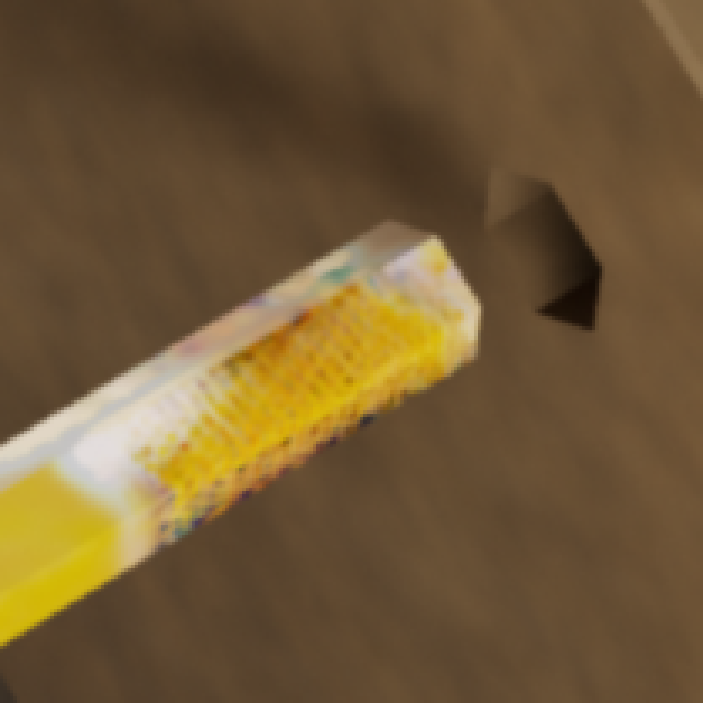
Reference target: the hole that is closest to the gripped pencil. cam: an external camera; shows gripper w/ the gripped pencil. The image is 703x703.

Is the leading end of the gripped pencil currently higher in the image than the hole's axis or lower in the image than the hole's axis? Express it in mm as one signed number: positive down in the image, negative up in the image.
-1.1

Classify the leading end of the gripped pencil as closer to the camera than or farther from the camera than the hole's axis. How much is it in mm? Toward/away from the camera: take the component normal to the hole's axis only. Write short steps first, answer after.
Leading end at (432, 288), hole at (542, 248)
Gap along the axis ≈ 8.7 mm
Pushed straight in, it lands at (564, 210)
Its miss has a component of 38.9 px closer to the camera
Scale that way ≈ 9.26 px/mm
Offset = 38.9 / 9.26 = 4.2 mm
=> Closer, 4.2 mm

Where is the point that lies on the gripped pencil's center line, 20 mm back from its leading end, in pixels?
(110, 480)

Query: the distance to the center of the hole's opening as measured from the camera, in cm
30.4 cm

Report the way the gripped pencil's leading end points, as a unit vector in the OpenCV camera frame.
[0.71, -0.44, 0.55]

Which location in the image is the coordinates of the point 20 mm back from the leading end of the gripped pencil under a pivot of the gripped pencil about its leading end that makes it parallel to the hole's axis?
(110, 478)
